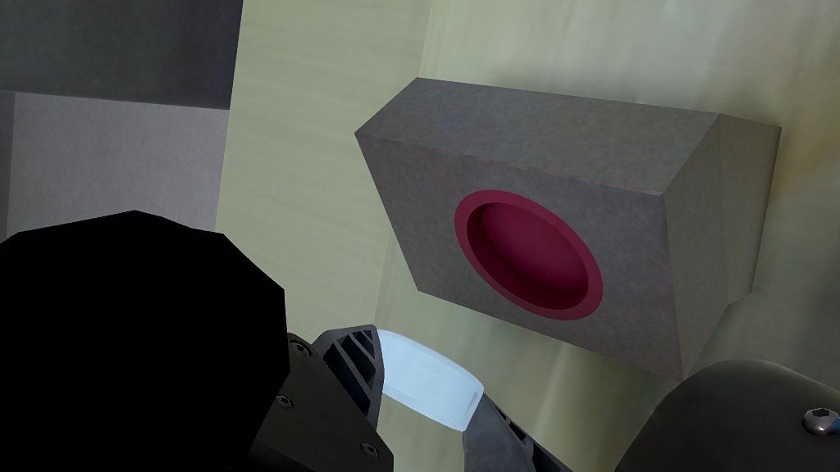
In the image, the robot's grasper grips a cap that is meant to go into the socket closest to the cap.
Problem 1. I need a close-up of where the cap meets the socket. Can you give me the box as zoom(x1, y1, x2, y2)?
zoom(270, 60, 640, 430)
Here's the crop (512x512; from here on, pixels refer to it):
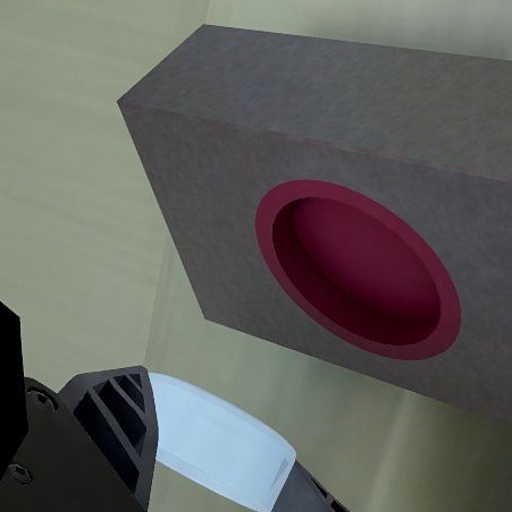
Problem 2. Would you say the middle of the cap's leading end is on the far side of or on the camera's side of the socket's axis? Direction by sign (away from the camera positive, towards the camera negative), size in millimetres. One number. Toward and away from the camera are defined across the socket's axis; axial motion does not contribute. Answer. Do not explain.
18.2
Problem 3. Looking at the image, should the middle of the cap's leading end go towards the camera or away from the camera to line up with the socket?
towards
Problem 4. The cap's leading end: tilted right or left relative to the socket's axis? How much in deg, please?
left, 11°
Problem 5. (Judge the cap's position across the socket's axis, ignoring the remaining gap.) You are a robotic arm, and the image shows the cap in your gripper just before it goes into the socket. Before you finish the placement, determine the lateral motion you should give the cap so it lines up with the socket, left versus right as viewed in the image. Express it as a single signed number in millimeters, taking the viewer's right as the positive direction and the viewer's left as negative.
+2.8 mm
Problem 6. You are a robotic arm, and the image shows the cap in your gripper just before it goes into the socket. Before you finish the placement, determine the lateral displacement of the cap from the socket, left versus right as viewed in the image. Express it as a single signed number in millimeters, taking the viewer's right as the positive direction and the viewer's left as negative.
-2.8 mm
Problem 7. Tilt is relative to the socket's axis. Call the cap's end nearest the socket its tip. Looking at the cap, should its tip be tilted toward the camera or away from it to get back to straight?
away
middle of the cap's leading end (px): (221,411)
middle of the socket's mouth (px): (352,274)
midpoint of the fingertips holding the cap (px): (209,419)
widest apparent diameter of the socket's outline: 196 px
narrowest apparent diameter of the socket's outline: 109 px
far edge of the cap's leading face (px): (211,418)
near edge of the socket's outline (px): (390,228)
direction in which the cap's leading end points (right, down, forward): [0.47, -0.84, 0.27]
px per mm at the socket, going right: 5.4
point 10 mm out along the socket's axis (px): (324,309)
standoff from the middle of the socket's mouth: 30.4 mm
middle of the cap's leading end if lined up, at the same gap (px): (260,388)
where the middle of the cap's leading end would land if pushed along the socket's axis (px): (309,304)
